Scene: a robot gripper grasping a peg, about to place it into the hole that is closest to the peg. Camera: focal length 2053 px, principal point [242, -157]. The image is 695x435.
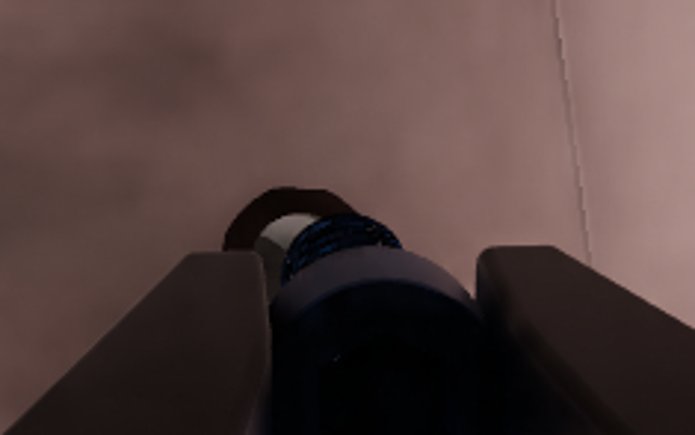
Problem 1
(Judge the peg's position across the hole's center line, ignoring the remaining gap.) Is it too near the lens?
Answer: Yes
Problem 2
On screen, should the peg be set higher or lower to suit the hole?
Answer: higher
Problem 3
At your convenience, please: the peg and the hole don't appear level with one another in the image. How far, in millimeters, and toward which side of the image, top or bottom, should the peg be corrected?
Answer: Toward the top, 1 mm
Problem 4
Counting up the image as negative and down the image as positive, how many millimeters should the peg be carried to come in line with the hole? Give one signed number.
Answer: -1 mm
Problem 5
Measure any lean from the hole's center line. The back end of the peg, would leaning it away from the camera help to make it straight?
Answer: Yes
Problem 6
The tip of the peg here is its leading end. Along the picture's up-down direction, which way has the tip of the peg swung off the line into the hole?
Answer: Upward
